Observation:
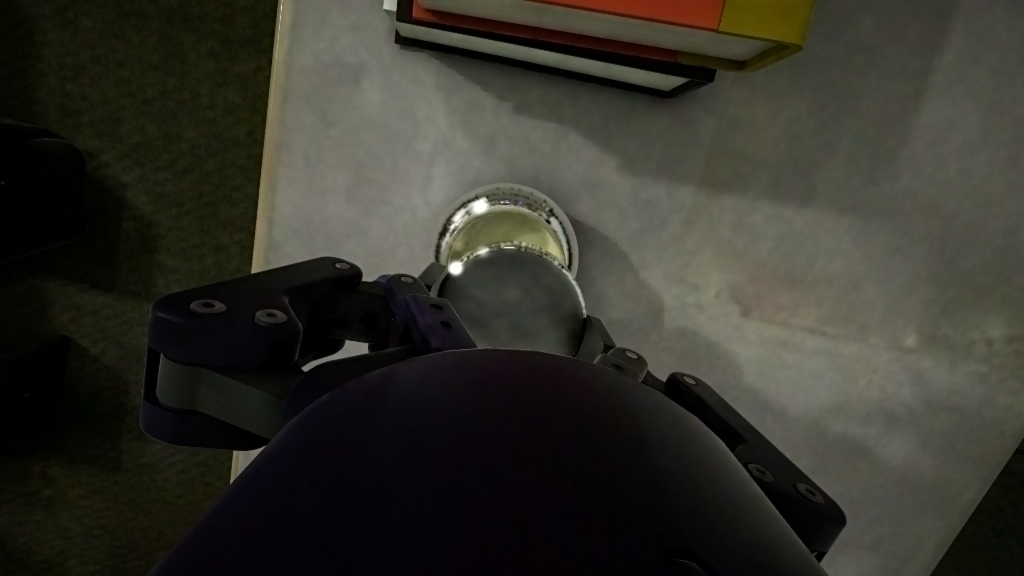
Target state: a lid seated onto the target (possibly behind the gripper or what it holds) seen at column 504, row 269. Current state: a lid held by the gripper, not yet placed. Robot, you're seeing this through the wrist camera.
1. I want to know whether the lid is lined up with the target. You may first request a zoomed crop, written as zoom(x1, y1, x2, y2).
zoom(330, 120, 660, 450)
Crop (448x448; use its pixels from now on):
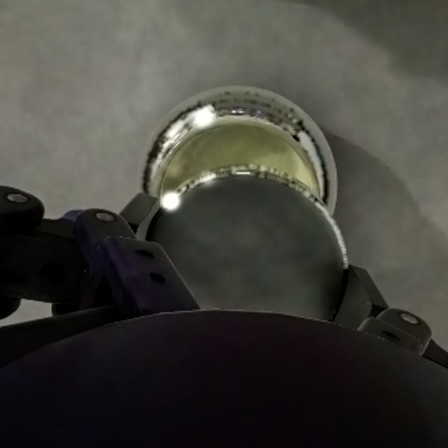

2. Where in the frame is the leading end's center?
(243, 261)

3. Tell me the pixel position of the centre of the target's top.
(236, 203)

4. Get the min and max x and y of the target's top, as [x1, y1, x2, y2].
[151, 118, 320, 283]

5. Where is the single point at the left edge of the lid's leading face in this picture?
(144, 261)

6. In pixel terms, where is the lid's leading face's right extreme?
(342, 261)

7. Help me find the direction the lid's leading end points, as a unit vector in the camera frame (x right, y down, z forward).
[0.00, -0.25, 0.97]

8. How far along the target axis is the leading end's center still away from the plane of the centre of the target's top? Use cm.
Can't tell exactly from nearly end-on: roughly 1.5 to 3.7 cm. A side view would settle it.

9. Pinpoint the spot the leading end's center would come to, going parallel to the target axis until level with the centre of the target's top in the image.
(243, 237)

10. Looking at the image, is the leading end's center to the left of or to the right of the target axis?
Right

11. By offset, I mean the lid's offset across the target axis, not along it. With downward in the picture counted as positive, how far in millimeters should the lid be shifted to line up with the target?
-13 mm

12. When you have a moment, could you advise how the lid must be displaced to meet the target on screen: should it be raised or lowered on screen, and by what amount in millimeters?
Raised, 13 mm
